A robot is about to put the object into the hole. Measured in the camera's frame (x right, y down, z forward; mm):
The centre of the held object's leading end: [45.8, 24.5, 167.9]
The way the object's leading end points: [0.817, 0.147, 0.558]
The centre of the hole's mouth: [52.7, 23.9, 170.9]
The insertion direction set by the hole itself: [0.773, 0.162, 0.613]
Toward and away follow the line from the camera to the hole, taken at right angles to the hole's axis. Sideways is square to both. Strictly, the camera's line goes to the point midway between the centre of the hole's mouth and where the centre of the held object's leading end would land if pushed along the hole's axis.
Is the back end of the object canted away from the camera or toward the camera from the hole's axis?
away
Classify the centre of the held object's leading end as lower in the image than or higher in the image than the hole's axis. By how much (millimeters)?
lower, 2 mm
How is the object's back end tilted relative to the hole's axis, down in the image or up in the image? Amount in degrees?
down, 1°
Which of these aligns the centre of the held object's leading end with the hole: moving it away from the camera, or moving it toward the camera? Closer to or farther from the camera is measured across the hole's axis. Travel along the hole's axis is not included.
toward
